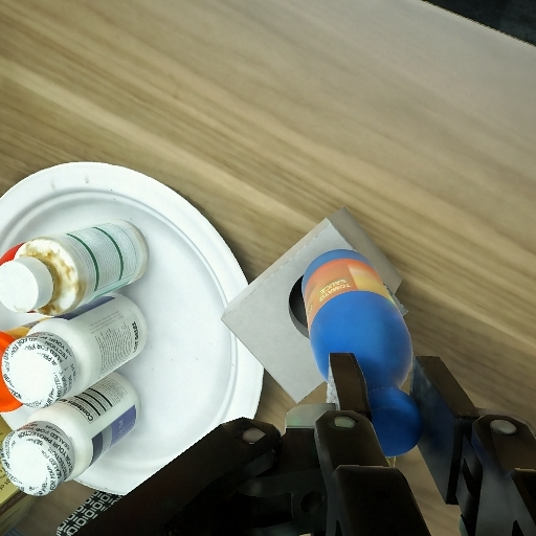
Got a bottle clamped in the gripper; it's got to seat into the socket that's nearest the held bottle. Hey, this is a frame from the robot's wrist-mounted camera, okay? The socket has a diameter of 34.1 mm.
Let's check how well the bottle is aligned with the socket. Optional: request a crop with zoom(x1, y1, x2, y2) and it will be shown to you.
zoom(180, 120, 480, 420)
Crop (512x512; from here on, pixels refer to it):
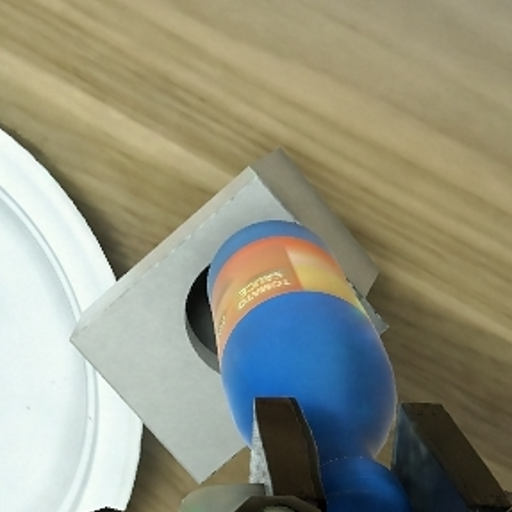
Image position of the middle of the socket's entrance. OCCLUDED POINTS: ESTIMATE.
[251, 316]
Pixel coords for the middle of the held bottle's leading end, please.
[273, 282]
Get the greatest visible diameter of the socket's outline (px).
135 px
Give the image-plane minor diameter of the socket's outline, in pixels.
132 px
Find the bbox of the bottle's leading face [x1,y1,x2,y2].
[206, 218, 339, 344]
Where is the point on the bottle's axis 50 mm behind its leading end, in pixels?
[302, 366]
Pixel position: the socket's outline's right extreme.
[319, 316]
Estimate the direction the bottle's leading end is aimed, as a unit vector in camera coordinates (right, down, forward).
[-0.01, -0.31, 0.95]
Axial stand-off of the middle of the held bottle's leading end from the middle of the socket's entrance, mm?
Can't tell exactly from nearly end-on: about 0 to 20 mm. A side view would help.
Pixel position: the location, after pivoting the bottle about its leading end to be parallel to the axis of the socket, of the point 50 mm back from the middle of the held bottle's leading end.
[293, 325]
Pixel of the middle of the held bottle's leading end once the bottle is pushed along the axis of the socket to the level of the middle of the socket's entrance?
[271, 279]
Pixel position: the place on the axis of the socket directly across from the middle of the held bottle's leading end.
[252, 320]
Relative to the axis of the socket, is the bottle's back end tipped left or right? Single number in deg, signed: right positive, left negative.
2
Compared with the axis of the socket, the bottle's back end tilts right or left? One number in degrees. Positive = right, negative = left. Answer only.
2
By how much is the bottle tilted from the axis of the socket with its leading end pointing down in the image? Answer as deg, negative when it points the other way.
-10
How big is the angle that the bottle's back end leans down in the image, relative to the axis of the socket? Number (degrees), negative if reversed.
10
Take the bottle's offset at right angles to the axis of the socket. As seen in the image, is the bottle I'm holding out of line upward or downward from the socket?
upward
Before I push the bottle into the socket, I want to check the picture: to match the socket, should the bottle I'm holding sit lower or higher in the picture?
lower
